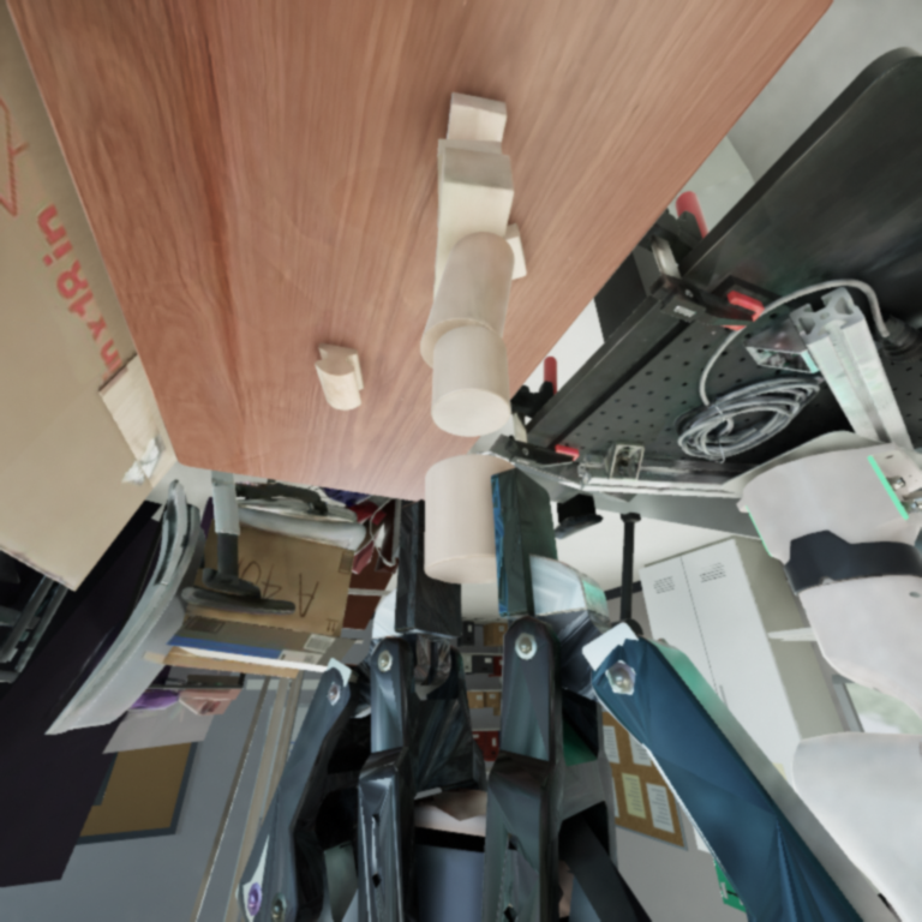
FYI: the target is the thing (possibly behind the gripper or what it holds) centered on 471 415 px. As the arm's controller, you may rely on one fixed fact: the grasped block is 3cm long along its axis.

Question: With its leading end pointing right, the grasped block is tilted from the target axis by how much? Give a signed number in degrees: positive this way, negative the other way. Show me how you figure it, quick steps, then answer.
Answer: Leading end at [471, 476]
20 mm back along its center line: [474, 538]
If it were straight, that would be at [473, 538]
The difference has a component of 1.6 px right
At about 3.49 px/mm, that's 1.6 / 3.49 = 0.5 mm
Its back end leans asin(0.5 / 20) = 1° that way, so its leading end points left
Answer: -1

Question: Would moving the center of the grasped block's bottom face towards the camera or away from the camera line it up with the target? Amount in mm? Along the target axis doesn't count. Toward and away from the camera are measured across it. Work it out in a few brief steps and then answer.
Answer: Leading end at [471, 476], target at [471, 415]
Gap along the axis ≈ 28.0 mm
Pushed straight on, it lands at [470, 403]
Its miss has a component of 12.0 px towards the camera
Scale that way ≈ 1.7 px/mm
Offset = 12.0 / 1.7 = 7.1 mm
Answer: 7.1 mm away
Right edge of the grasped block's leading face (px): [518, 474]
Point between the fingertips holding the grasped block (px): [473, 496]
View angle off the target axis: 55 degrees
